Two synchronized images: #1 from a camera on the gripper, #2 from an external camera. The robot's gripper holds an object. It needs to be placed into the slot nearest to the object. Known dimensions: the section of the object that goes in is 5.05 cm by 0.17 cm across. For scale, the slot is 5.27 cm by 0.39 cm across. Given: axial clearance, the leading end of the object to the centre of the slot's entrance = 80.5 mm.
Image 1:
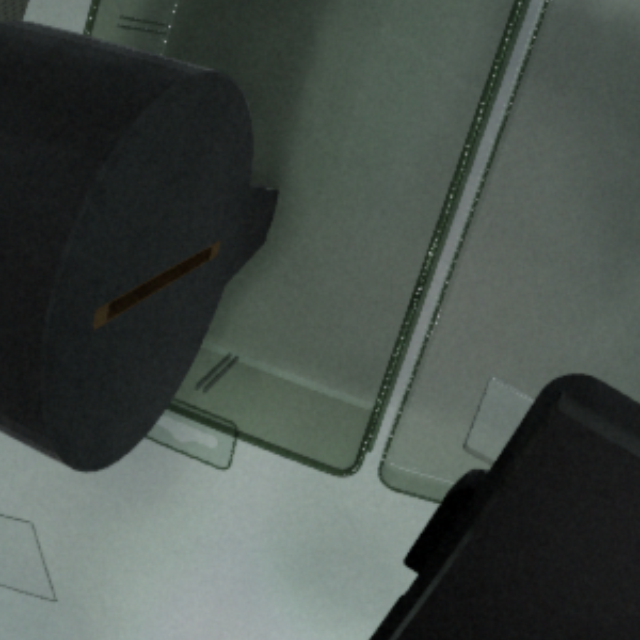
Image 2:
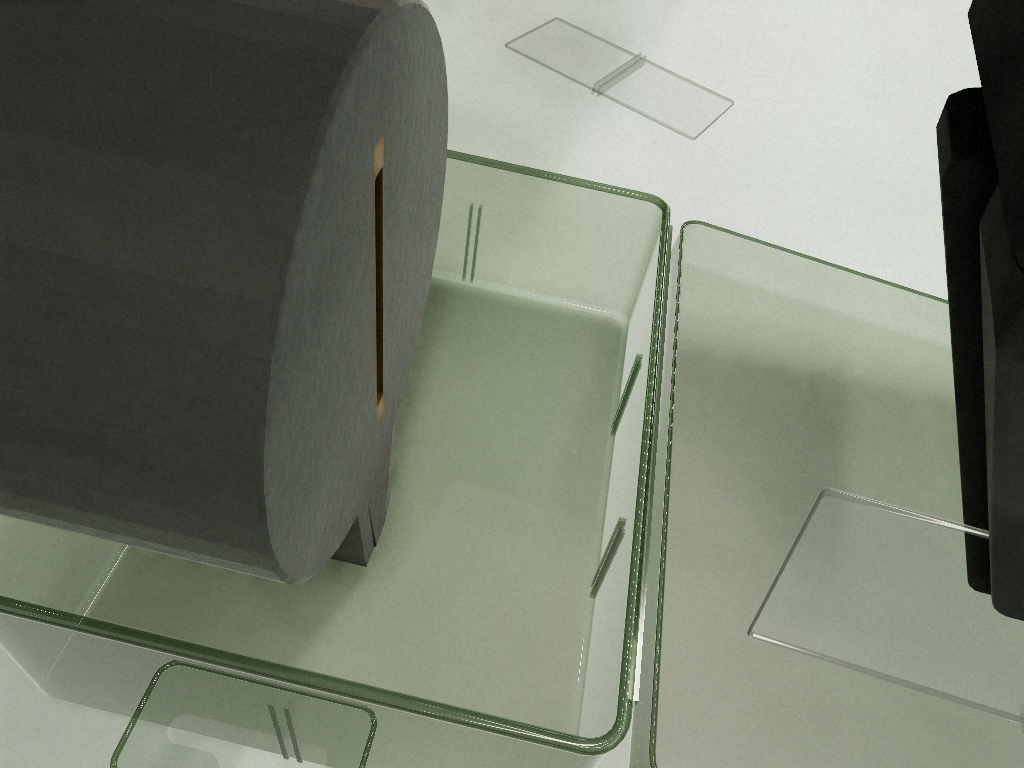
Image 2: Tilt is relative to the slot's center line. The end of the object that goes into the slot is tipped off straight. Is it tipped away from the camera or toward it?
away
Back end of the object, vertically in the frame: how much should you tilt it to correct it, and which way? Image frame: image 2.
2°, up
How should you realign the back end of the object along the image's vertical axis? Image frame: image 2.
Tilt it up
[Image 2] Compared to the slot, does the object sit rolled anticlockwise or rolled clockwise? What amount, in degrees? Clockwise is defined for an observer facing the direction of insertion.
1 degree clockwise
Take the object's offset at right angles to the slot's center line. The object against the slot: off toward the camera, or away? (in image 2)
away
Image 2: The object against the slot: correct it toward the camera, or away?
toward the camera
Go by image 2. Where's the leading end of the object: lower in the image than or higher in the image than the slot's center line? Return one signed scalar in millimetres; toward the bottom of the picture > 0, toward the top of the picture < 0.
30.3
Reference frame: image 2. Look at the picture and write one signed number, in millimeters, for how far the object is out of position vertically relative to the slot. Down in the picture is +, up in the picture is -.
+30.3 mm
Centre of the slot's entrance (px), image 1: (166, 278)
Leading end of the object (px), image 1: (478, 407)
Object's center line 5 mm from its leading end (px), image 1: (494, 416)
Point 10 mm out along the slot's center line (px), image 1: (204, 292)
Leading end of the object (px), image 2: (779, 570)
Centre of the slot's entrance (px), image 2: (379, 303)
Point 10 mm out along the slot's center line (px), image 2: (435, 316)
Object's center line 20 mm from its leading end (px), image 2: (894, 604)
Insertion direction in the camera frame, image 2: [-0.97, -0.22, 0.03]
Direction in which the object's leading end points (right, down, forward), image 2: [-0.94, -0.25, 0.22]
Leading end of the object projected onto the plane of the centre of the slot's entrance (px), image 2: (353, 471)
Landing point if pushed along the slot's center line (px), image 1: (201, 305)
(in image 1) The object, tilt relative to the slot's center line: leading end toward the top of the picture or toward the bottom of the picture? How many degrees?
10 degrees up
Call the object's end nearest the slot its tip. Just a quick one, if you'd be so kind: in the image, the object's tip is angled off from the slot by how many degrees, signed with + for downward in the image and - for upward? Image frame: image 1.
-10°
